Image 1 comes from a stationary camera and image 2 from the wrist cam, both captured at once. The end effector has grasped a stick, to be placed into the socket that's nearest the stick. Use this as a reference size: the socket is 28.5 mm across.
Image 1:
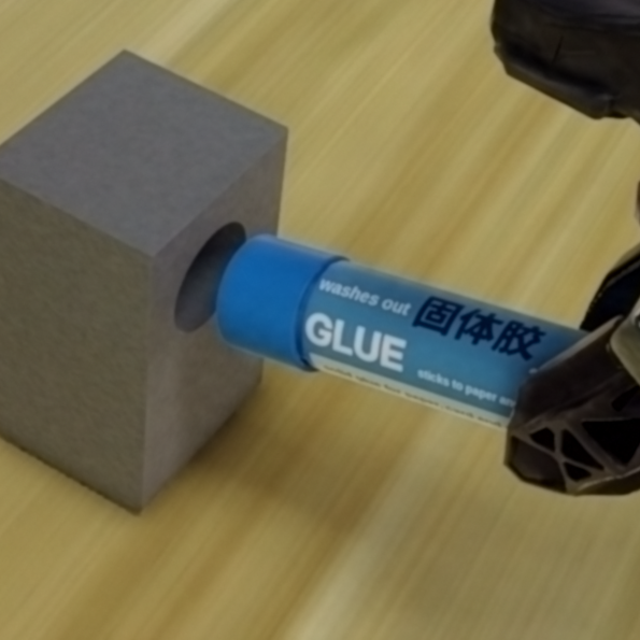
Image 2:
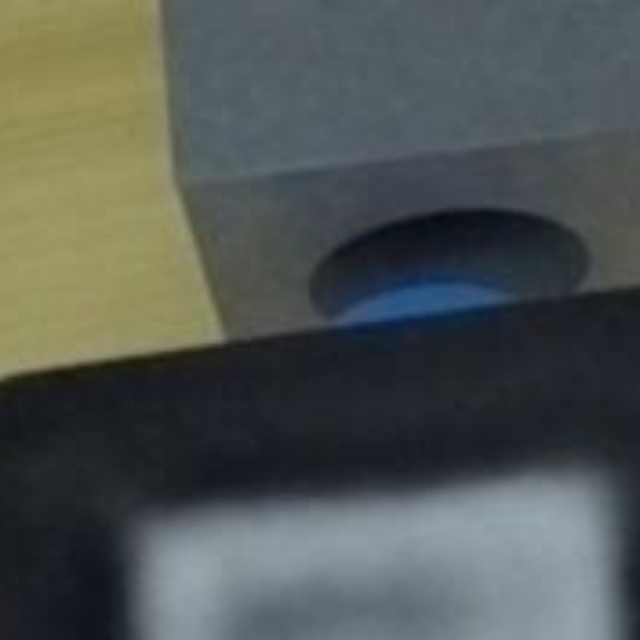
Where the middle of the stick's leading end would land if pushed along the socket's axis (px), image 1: (205, 267)

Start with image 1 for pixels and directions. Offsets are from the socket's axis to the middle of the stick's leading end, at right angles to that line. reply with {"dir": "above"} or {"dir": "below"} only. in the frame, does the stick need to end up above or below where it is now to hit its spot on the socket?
{"dir": "below"}

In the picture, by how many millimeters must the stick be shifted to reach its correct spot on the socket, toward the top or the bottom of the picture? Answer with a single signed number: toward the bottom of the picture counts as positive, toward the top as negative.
+1.6 mm
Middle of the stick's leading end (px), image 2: (435, 373)

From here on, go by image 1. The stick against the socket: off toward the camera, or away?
toward the camera

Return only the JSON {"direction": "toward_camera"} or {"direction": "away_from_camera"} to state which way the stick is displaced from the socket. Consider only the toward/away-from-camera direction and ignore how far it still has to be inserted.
{"direction": "toward_camera"}
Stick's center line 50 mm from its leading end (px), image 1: (444, 351)
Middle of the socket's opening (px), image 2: (449, 278)
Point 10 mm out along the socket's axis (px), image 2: (459, 371)

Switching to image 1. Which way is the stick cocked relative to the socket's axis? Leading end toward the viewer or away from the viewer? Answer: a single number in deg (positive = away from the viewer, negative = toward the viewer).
+12

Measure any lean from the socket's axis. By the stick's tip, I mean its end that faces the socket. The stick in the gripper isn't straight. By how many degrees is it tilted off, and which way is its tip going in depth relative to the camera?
12°, tip away from the camera
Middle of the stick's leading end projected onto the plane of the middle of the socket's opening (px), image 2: (423, 257)
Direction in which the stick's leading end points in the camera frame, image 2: [-0.05, -0.90, 0.44]
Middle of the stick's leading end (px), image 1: (250, 290)
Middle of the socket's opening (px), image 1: (210, 277)

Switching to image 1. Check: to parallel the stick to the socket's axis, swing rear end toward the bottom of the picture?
Yes

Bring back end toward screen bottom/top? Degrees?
Toward screen bottom, 8°
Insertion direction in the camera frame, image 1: [-0.86, -0.42, 0.29]
